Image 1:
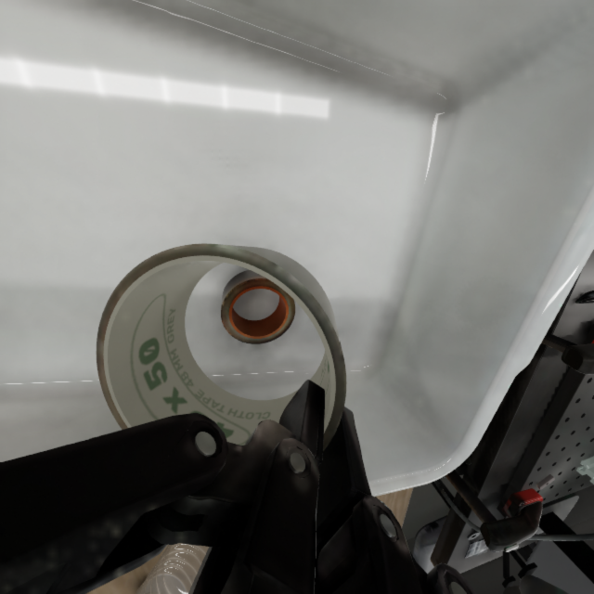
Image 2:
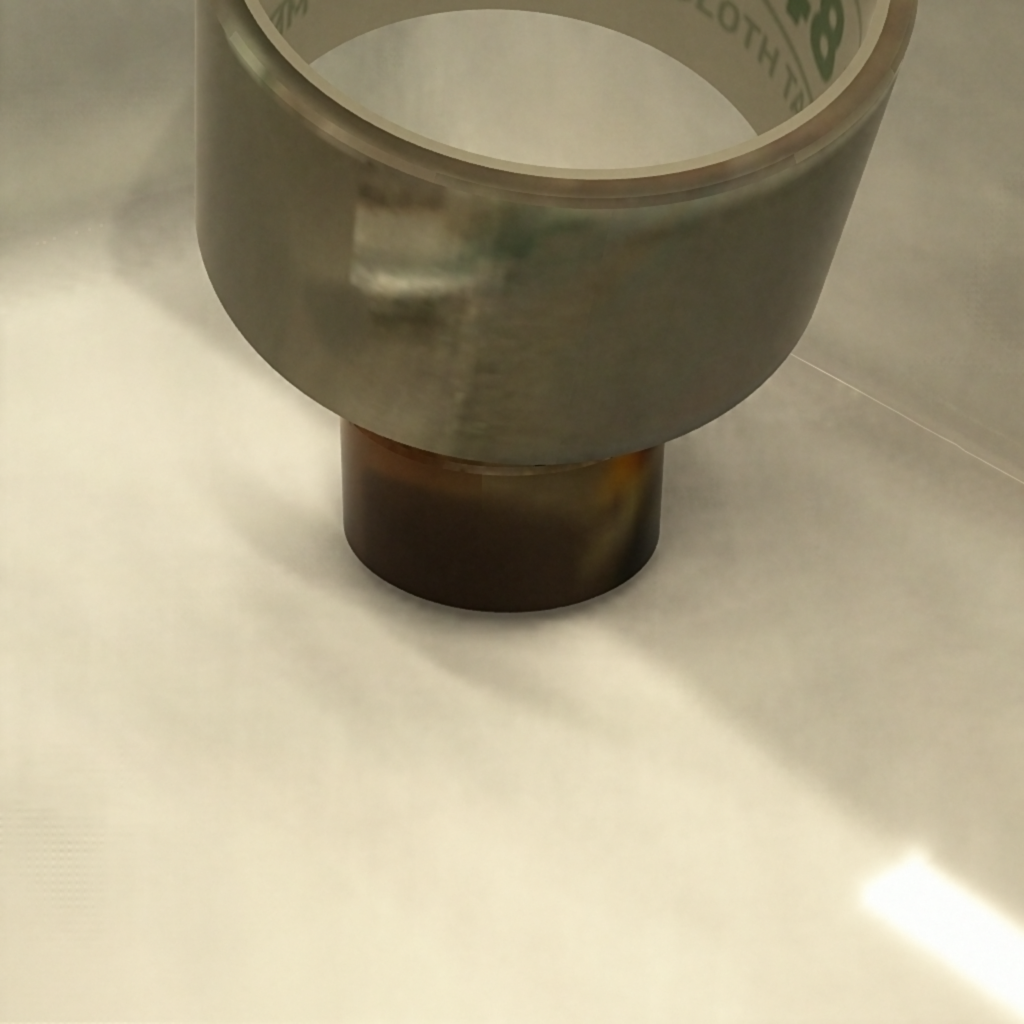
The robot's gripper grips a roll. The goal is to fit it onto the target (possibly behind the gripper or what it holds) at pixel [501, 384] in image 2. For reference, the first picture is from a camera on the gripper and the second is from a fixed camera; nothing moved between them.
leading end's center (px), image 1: (254, 332)
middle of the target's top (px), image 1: (259, 313)
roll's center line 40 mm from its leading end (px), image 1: (224, 368)
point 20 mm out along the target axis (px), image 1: (263, 327)
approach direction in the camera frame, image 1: [-0.25, -0.36, 0.90]
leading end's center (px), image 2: (515, 207)
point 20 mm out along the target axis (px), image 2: (503, 260)
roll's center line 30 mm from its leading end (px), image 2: (544, 41)
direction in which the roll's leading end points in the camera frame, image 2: [-0.12, 0.57, 0.81]
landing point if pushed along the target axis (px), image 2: (512, 410)
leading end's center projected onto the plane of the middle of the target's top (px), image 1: (249, 308)
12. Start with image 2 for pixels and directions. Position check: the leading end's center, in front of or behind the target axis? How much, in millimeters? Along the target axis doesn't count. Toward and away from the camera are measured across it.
in front, 7.3 mm
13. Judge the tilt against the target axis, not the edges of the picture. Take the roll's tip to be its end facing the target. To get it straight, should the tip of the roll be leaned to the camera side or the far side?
Lean it 22° to the camera side.
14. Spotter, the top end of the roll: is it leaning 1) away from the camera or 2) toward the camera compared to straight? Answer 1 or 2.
2
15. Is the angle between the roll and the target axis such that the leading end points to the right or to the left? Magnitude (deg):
left, 6°
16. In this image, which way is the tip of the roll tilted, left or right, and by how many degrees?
Left, 6 degrees
